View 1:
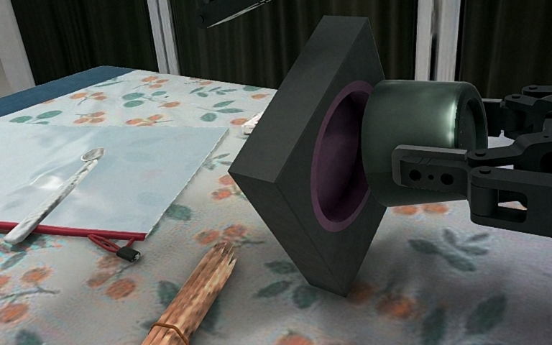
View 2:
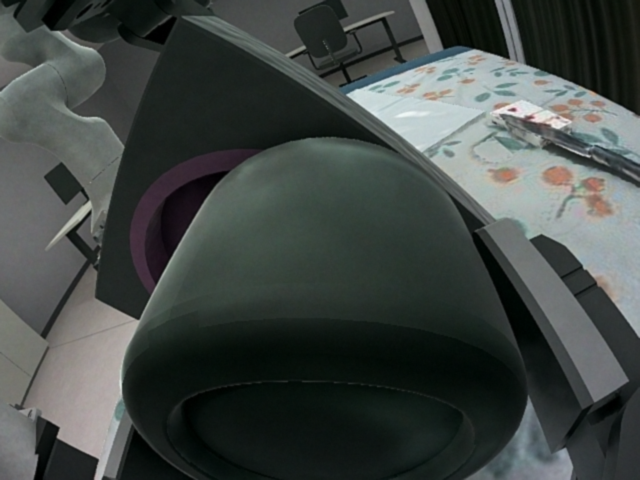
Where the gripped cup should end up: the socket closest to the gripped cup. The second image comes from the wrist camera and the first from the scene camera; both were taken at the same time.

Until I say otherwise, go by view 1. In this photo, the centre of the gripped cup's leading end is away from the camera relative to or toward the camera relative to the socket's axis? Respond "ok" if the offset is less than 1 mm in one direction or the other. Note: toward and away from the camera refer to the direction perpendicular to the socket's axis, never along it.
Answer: Away
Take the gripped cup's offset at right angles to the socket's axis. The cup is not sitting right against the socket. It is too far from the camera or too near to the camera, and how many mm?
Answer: Too far from the camera, by 22.3 mm.
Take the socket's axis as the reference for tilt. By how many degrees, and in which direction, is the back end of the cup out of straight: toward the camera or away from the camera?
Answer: 3°, toward the camera
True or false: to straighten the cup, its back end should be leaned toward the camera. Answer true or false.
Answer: false
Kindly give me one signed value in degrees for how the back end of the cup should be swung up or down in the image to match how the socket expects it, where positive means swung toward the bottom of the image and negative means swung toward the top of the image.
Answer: +11°
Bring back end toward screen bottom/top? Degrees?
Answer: Toward screen bottom, 11°
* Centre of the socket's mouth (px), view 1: (350, 157)
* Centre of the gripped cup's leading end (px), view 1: (390, 143)
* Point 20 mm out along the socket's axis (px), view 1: (381, 163)
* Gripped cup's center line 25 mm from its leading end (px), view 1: (429, 142)
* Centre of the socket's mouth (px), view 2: (257, 280)
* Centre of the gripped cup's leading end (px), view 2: (328, 285)
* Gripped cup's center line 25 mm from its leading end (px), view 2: (325, 355)
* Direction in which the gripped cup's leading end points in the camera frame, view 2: [0.05, -0.46, 0.89]
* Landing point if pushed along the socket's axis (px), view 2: (327, 252)
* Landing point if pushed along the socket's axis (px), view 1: (369, 140)
